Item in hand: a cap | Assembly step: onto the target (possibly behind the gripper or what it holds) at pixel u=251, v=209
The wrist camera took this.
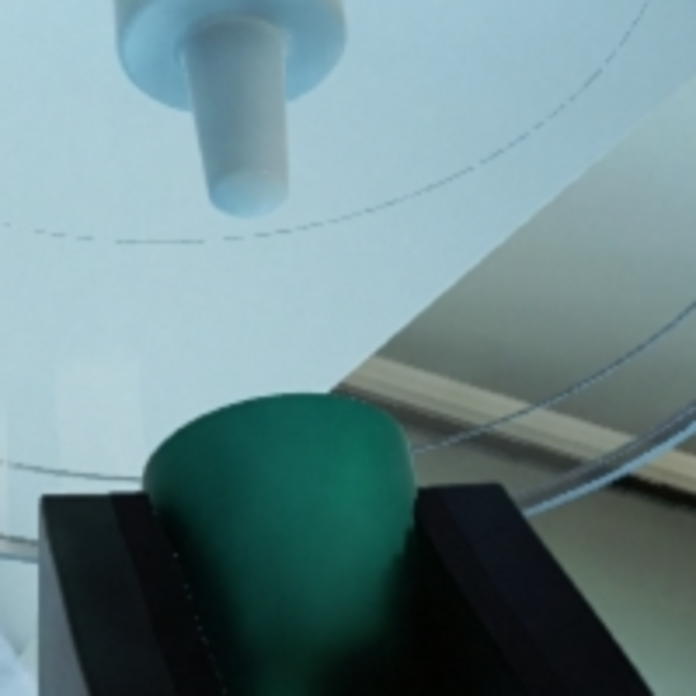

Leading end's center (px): (272, 457)
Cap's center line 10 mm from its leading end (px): (288, 601)
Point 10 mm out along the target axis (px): (265, 323)
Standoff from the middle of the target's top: 25.6 mm
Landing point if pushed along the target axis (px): (233, 143)
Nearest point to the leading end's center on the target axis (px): (291, 519)
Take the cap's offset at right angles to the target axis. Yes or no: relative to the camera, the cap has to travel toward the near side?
No
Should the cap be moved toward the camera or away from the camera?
away from the camera
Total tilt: 1.8 degrees
